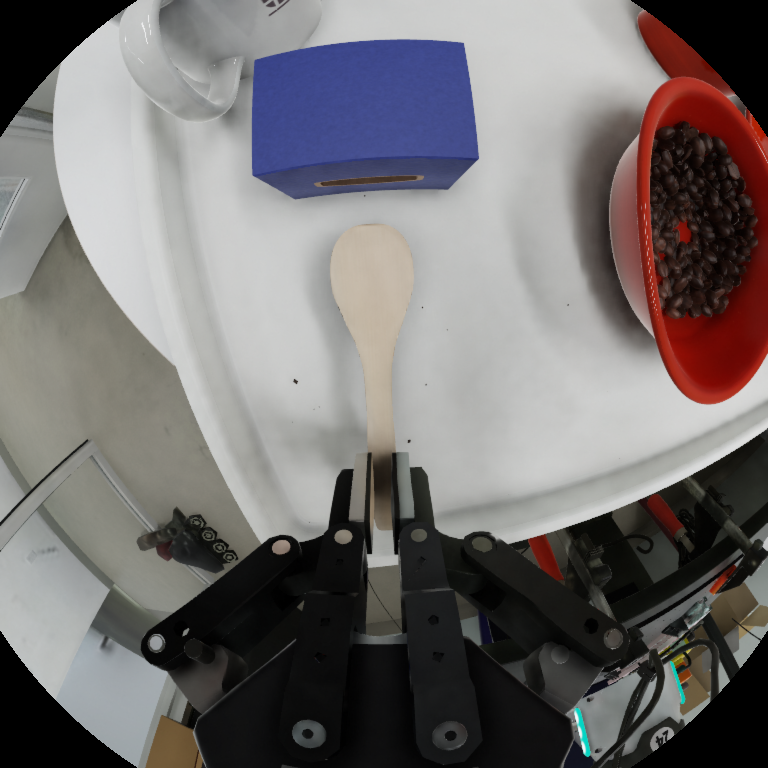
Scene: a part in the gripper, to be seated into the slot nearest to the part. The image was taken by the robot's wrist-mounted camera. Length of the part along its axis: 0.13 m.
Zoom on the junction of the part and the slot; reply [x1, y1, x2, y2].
[100, 40, 540, 480]
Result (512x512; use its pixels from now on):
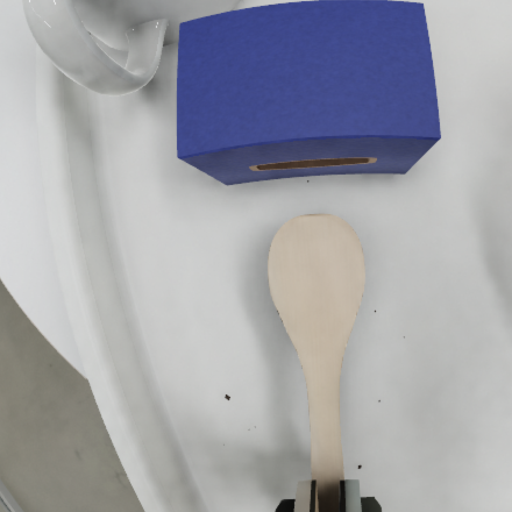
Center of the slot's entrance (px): (313, 163)
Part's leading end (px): (313, 214)
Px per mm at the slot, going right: 3.2
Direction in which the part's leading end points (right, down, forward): [-0.05, -0.96, -0.27]
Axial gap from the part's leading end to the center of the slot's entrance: 17.7 mm
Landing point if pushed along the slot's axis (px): (310, 160)
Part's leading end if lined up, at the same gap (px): (316, 215)
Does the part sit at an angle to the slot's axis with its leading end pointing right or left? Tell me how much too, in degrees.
0°
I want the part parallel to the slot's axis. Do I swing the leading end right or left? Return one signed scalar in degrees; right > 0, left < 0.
0
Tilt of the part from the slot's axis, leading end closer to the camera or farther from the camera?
Farther
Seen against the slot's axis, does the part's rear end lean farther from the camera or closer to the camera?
Closer
